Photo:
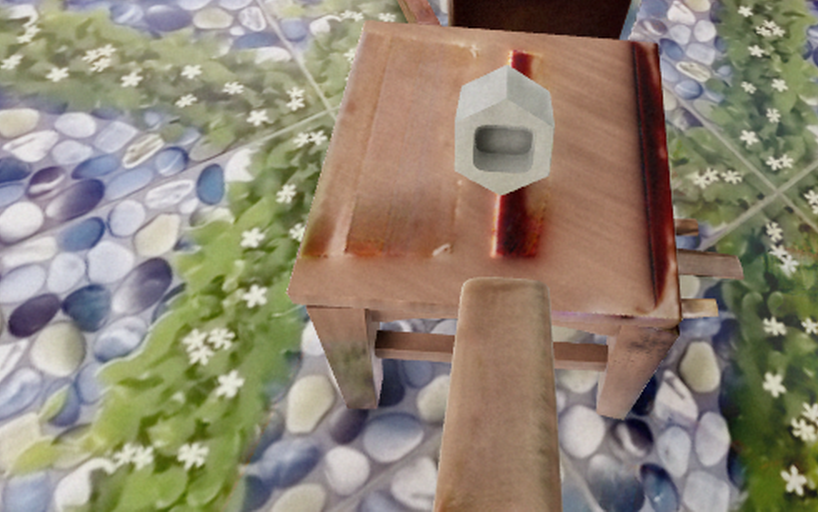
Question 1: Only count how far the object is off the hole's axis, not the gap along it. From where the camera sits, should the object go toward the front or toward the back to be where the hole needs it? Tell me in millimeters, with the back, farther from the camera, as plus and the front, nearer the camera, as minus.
-1.6 mm
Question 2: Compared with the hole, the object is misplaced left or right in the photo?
Right
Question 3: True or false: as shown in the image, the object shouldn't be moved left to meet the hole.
False
